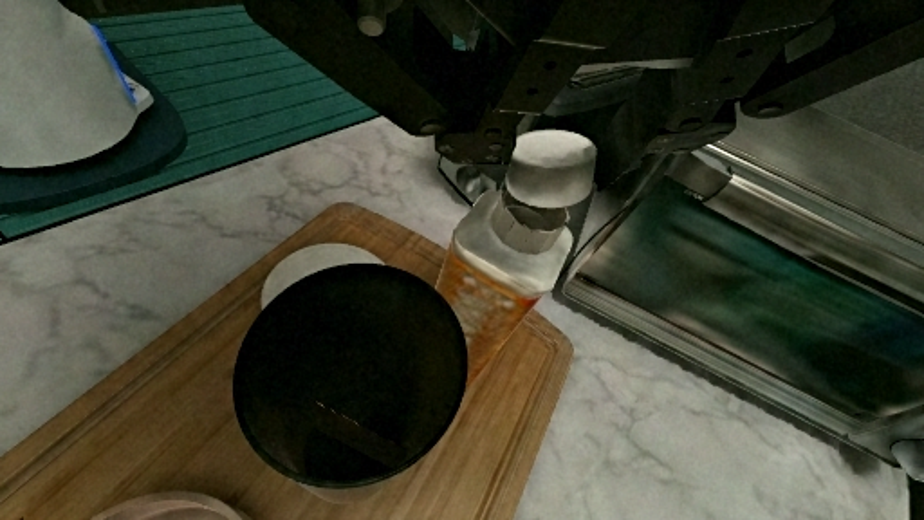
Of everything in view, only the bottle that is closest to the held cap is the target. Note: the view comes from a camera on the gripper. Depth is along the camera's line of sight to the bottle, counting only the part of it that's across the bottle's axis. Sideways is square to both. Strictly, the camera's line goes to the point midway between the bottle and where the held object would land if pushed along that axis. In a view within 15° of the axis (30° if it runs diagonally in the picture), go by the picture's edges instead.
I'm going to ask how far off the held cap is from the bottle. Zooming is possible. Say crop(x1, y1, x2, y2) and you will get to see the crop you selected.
crop(450, 110, 640, 300)
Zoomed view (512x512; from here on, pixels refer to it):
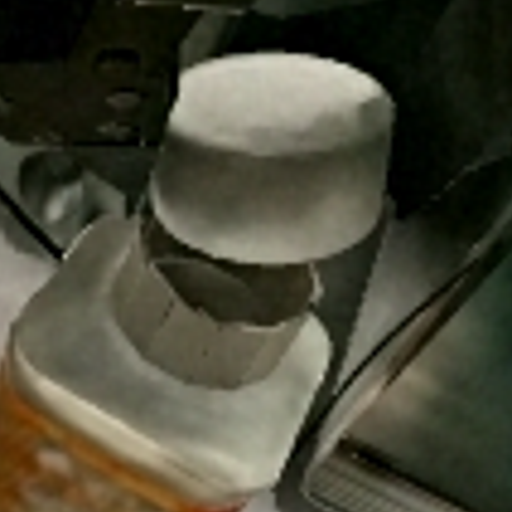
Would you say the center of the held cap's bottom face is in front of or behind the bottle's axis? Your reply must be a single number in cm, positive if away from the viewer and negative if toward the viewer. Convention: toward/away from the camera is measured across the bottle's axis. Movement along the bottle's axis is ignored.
+0.8
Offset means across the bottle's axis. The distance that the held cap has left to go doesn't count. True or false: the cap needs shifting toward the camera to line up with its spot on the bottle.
True
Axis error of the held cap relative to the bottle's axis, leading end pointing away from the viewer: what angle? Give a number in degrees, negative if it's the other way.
-2
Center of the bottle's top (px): x=231, y=258
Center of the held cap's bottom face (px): x=263, y=203
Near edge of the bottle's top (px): x=198, y=316
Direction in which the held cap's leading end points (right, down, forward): [0.06, 0.74, 0.67]
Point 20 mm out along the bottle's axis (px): x=276, y=177
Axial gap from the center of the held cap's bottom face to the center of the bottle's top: 0.9 cm
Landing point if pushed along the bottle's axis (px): x=245, y=236
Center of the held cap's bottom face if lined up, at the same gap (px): x=249, y=225
